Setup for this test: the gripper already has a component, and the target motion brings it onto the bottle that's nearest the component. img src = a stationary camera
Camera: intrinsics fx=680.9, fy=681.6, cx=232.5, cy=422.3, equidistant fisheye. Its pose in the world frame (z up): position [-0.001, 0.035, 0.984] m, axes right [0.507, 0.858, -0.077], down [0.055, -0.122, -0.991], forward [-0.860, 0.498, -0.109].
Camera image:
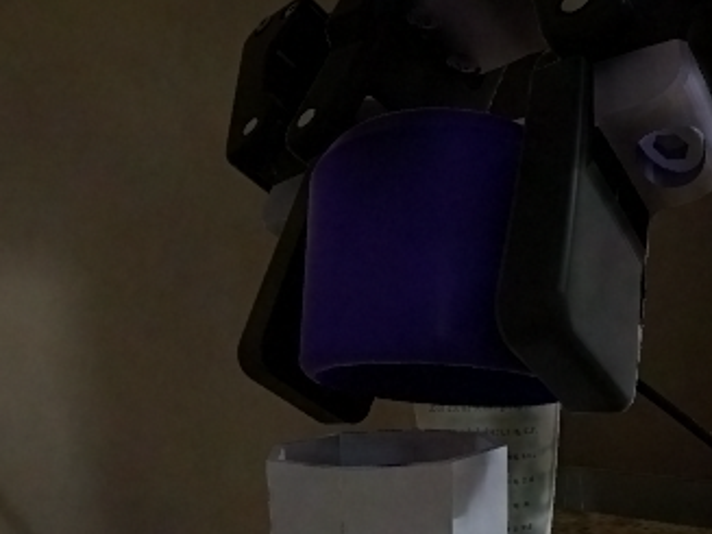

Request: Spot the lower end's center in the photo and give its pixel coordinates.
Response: [442, 390]

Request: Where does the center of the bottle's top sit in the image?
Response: [383, 445]

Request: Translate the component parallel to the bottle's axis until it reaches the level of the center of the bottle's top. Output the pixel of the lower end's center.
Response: [445, 443]

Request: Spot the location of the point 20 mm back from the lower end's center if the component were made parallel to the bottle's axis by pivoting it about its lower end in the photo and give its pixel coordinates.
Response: [431, 229]

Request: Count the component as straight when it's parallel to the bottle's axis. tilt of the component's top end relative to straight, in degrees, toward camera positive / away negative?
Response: -12°

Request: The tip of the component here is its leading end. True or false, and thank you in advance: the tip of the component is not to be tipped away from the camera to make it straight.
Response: False

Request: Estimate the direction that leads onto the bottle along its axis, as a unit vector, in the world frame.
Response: [0.00, 0.00, -1.00]

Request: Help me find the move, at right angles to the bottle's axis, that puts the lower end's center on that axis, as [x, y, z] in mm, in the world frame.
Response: [-6.0, -5.0, 0.0]

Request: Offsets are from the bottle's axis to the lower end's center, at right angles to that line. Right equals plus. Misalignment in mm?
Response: 7.8 mm

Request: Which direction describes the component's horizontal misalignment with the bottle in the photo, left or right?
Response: Right

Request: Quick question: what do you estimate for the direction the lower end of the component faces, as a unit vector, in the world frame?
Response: [0.06, -0.23, -0.97]

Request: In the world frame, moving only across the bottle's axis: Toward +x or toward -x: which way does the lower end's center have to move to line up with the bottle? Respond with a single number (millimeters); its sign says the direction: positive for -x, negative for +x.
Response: 6.0

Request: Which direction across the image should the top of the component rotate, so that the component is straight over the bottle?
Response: Left

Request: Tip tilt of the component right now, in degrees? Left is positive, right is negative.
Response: +7°

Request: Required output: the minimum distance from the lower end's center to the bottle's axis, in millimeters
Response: 7.9 mm
